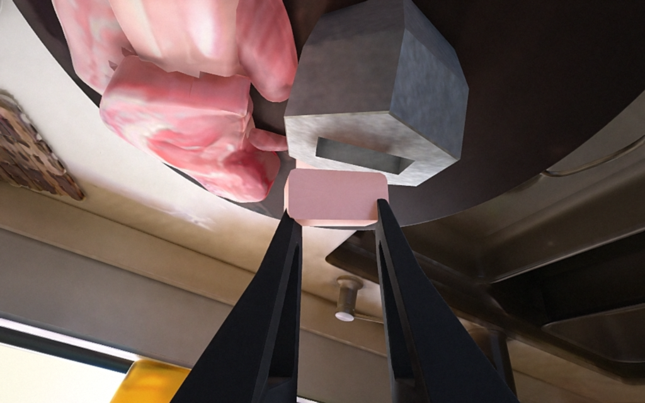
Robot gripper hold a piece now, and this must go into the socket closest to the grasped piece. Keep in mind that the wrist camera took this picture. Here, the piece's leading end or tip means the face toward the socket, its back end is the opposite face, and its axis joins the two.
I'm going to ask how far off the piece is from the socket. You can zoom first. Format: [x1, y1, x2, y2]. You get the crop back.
[150, 30, 420, 300]
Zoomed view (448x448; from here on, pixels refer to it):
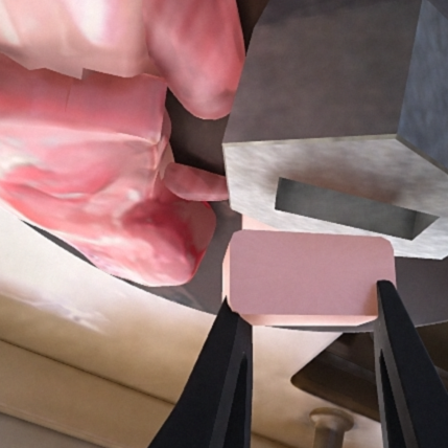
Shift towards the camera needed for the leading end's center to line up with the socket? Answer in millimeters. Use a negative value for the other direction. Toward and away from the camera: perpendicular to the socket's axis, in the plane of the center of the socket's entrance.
-2.3
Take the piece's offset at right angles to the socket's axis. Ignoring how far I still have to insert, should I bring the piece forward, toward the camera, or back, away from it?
I should bring it back.
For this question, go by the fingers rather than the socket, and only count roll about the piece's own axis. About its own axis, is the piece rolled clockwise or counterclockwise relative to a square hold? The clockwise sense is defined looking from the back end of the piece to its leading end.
Clockwise
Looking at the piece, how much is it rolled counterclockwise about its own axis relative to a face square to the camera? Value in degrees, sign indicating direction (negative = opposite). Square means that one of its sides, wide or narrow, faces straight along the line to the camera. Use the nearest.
-15
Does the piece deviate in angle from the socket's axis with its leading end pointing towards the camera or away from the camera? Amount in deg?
Towards, 1°
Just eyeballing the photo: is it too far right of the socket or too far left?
It's too far left.
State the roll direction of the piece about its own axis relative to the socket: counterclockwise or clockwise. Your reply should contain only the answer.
Clockwise
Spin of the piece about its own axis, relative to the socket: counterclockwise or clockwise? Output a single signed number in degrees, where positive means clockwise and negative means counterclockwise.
8
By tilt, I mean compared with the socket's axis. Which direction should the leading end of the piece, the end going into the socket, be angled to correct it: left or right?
right
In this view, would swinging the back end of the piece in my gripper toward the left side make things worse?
No
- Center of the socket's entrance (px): (350,212)
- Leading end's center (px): (303,245)
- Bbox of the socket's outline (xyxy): [274, 176, 441, 242]
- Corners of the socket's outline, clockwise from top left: (278,176), (441,216), (410,242), (274,209)
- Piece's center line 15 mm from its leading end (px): (305,304)
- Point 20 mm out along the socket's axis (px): (335,285)
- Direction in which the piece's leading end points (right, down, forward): [-0.02, -0.98, 0.20]
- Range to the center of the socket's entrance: 12.1 cm
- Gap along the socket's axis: 12.1 mm
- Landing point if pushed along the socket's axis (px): (313,201)
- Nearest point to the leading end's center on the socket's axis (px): (341,256)
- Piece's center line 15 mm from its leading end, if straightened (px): (290,303)
